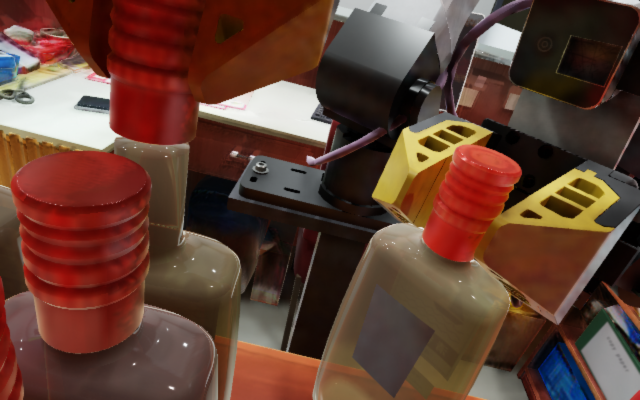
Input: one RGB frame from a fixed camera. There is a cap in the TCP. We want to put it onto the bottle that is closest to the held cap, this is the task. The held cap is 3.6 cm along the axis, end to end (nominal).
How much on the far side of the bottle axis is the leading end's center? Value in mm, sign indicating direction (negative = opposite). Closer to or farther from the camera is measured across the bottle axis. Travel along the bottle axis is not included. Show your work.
Leading end at [153, 131], bottle at [153, 143]
Gap along the axis ≈ 3.6 mm
Pushed straight on, it lands at [153, 144]
Its miss has a component of 0.4 px toward the camera
Scale that way ≈ 1.64 px/mm
Offset = 0.4 / 1.64 = 0.2 mm
Final answer: -0.2
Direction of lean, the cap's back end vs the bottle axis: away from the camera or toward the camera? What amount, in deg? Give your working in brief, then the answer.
Leading end at [153, 131]
30 mm back along its center line: [163, 7]
If it were straight, that would be at [157, 7]
The difference has a component of 1.7 px away from the camera
At about 0.76 px/mm, that's 1.7 / 0.76 = 2.2 mm
Its back end leans asin(2.2 / 30) = 4° that way, so its leading end points toward the camera
Final answer: away, 4°
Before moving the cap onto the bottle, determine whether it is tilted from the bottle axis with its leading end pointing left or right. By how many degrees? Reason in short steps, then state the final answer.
Leading end at [153, 131]
30 mm back along its center line: [163, 7]
If it were straight, that would be at [157, 7]
The difference has a component of 6.2 px right
At about 4.81 px/mm, that's 6.2 / 4.81 = 1.3 mm
Its back end leans asin(1.3 / 30) = 2° that way, so its leading end points left
Final answer: left, 2°
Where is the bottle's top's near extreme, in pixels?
[152, 159]
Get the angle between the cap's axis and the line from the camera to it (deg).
71°
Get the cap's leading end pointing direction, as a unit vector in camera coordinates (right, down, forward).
[-0.24, 0.88, 0.41]
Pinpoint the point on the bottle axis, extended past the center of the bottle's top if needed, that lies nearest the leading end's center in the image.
[153, 131]
